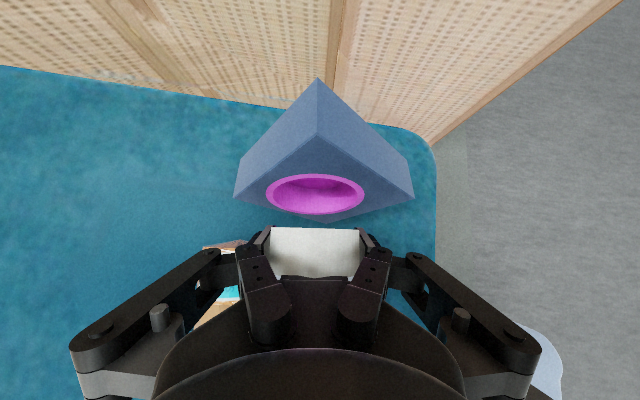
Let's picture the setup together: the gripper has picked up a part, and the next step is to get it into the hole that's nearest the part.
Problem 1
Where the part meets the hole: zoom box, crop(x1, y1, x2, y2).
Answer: crop(230, 150, 380, 300)
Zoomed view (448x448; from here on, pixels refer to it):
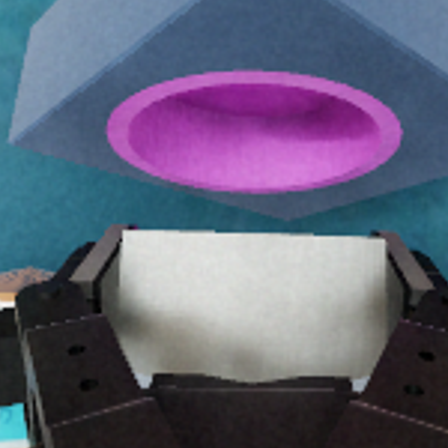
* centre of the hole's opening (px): [254, 146]
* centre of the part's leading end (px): [255, 235]
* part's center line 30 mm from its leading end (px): [251, 359]
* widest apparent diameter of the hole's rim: 254 px
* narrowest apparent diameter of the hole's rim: 104 px
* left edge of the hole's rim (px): [129, 144]
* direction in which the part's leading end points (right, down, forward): [0.03, -0.99, 0.16]
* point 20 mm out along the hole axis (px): [253, 219]
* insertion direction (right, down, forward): [0.00, -0.92, 0.40]
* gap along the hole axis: 22.9 mm
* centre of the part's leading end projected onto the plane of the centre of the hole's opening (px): [256, 152]
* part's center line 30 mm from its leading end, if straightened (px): [253, 362]
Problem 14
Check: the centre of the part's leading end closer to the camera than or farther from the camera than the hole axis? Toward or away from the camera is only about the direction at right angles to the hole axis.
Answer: farther
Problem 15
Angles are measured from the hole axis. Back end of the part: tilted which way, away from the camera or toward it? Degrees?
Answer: Away from the camera, 14°
